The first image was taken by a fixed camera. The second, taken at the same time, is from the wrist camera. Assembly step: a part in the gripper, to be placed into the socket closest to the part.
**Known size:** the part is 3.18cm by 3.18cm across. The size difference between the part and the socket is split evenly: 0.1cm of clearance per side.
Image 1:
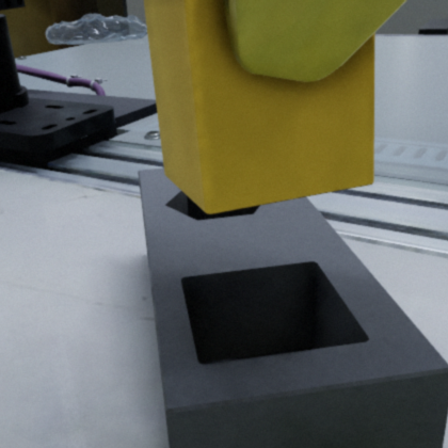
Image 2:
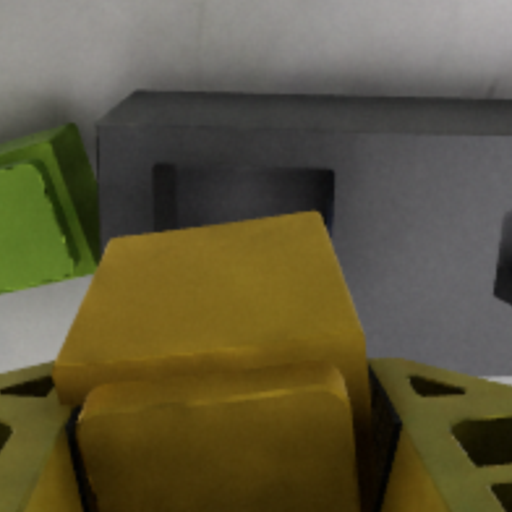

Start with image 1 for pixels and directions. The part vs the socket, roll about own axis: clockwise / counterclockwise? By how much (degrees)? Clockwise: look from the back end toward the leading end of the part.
Counterclockwise, 9°
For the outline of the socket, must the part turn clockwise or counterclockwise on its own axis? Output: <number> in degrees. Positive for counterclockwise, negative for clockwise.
-9
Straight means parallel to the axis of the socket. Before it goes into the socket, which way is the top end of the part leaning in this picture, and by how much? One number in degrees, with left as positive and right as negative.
2°
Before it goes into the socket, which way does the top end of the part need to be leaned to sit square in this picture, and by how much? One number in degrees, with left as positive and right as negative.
-2°
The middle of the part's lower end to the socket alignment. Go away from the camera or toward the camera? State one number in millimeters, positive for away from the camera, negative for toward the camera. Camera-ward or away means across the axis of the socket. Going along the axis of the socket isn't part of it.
0
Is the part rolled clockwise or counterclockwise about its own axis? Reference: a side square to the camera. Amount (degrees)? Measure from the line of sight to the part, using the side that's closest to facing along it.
Counterclockwise, 21°
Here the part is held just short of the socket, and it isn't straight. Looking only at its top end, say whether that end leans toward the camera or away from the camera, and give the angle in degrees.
Away from the camera, 5°
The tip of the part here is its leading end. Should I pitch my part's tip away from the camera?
Yes.
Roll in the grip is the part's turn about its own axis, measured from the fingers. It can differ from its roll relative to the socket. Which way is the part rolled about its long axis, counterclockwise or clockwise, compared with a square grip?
Counterclockwise
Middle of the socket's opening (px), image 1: [265, 305]
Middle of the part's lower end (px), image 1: [260, 179]
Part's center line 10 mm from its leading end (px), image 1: [257, 128]
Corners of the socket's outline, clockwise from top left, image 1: [180, 277], [315, 260], [371, 341], [198, 365]
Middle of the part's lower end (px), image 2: [228, 320]
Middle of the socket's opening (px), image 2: [241, 251]
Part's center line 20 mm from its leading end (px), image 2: [228, 388]
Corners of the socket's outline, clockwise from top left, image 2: [152, 162], [335, 168], [326, 332], [155, 324]
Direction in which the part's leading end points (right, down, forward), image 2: [0.01, -0.13, 0.99]
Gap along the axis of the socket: 29 mm
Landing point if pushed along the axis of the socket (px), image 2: [244, 249]
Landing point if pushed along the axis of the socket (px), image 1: [262, 305]
